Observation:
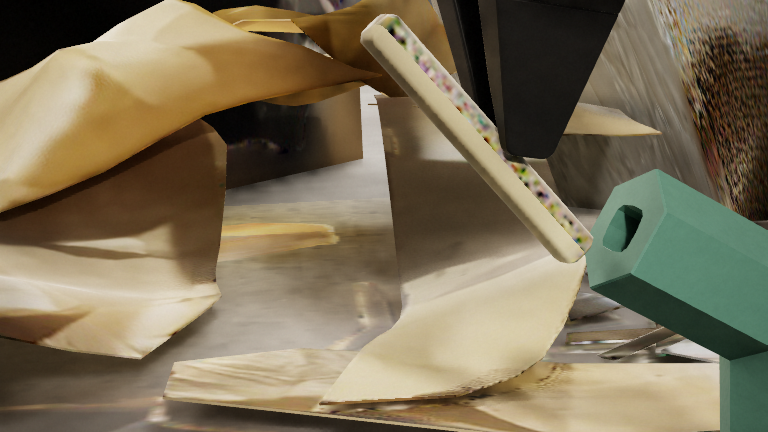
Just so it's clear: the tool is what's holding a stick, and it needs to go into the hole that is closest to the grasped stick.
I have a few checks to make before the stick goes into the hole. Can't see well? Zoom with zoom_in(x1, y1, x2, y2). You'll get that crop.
zoom_in(400, 90, 670, 360)
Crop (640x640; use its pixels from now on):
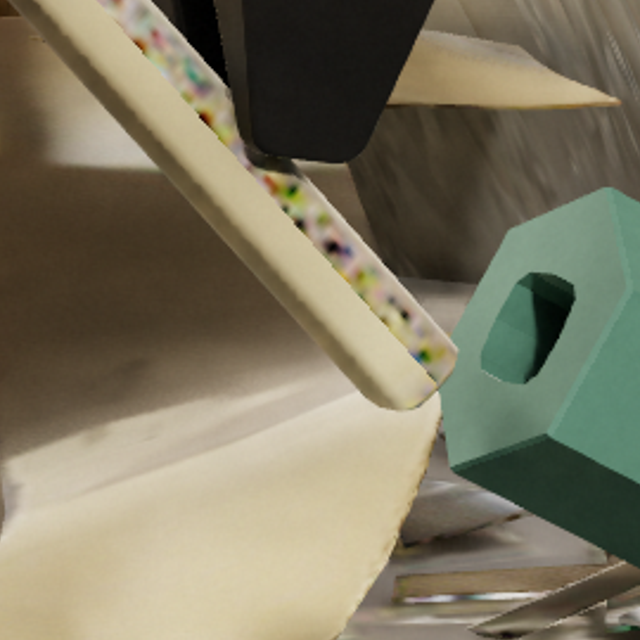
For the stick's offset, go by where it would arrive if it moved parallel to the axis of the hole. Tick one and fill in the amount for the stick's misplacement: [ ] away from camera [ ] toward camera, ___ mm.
Away from camera, 2.6 mm
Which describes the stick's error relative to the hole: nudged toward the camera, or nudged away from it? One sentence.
It's nudged away from the camera.
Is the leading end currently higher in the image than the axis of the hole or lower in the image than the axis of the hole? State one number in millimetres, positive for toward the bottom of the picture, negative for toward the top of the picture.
+9.5
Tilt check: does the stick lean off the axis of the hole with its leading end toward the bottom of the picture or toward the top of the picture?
Down
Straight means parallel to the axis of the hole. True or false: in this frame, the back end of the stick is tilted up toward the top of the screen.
True
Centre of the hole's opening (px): (526, 327)
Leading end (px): (420, 383)
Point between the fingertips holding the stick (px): (256, 150)
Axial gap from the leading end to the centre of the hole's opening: 5.8 mm
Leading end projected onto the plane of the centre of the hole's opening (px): (468, 408)
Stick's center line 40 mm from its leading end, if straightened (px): (72, 201)
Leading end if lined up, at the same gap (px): (478, 301)
